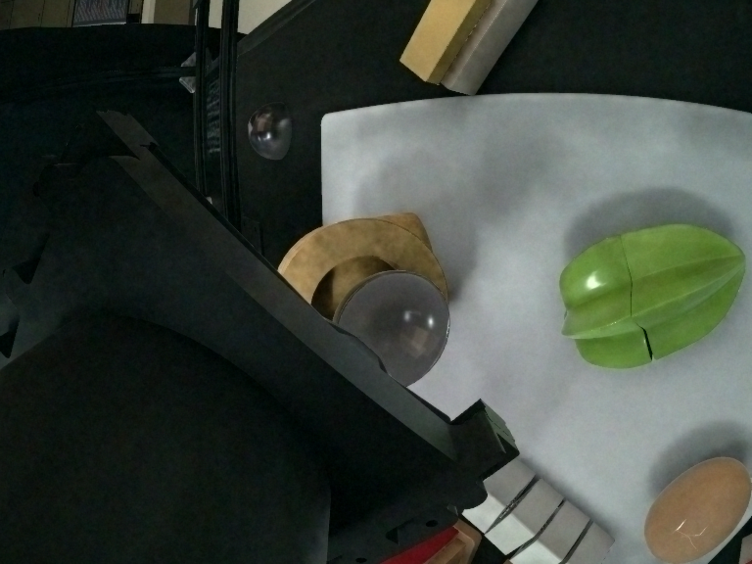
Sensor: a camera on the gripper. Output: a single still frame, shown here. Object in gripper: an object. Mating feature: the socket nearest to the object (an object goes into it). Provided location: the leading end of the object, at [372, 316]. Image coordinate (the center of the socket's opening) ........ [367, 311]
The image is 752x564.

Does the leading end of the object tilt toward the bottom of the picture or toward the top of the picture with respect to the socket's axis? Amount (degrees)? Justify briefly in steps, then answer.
Leading end at [372, 316]
20 mm back along its center line: [389, 329]
If it were straight, that would be at [386, 325]
The difference has a component of 4.2 px toward the bottom of the picture
At about 2.35 px/mm, that's 4.2 / 2.35 = 1.8 mm
Its tail end leans asin(1.8 / 20) = 5° that way, so its leading end points toward the top of the picture
=> Up, 5°
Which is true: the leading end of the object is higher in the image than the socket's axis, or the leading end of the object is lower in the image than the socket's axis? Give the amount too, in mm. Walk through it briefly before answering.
Leading end at [372, 316], socket at [367, 311]
Gap along the axis ≈ 0.6 mm
Pushed straight in, it lands at [371, 315]
Its miss has a component of 4.2 px toward the bottom of the picture
Scale that way ≈ 2.11 px/mm
Offset = 4.2 / 2.11 = 2.0 mm
=> Lower, 2.0 mm
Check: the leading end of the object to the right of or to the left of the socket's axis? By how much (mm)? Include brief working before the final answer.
Leading end at [372, 316], socket at [367, 311]
Gap along the axis ≈ 0.6 mm
Pushed straight in, it lands at [371, 315]
Its miss has a component of 4.5 px to the right
Scale that way ≈ 2.08 px/mm
Offset = 4.5 / 2.08 = 2.2 mm
=> Right, 2.2 mm
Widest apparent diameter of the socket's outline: 113 px
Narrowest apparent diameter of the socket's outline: 106 px
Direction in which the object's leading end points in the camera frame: [-0.38, -0.20, 0.90]
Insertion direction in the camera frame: [-0.30, -0.11, 0.95]
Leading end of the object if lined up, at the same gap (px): [367, 312]
